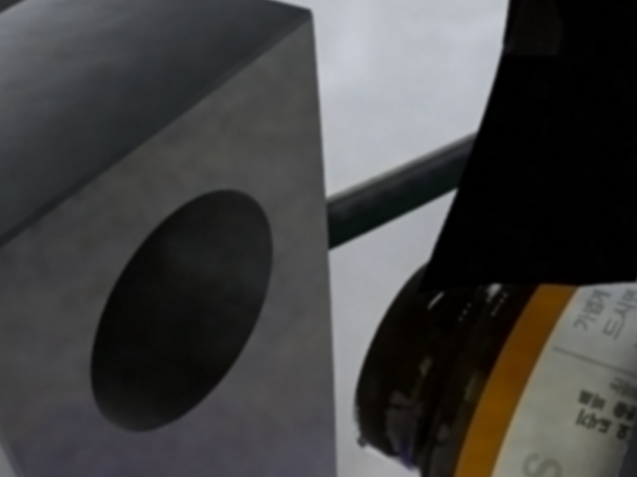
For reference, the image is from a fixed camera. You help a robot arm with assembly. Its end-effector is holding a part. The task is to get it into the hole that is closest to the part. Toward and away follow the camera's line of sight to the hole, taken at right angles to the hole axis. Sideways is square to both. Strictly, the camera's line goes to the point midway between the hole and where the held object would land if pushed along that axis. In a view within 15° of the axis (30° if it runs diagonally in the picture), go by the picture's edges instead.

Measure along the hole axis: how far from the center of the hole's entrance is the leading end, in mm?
23.4 mm
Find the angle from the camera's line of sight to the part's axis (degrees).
67
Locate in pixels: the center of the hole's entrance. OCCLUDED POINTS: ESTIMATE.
x=190, y=315
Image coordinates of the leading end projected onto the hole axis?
x=390, y=418
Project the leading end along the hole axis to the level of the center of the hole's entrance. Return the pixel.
x=207, y=258
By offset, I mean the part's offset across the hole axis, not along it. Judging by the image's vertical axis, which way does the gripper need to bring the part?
Down
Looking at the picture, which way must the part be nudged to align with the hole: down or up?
Down
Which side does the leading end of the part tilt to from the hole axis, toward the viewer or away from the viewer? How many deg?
5 deg away
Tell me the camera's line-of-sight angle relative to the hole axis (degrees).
58
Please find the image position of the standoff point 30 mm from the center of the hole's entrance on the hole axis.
x=456, y=449
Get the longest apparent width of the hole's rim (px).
266
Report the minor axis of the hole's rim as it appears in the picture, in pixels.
143
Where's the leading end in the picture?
x=414, y=355
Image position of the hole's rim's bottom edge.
x=126, y=431
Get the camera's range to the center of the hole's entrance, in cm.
9.0 cm
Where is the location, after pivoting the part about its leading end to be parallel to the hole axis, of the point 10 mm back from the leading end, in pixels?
x=517, y=400
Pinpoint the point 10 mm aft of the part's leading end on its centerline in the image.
x=517, y=395
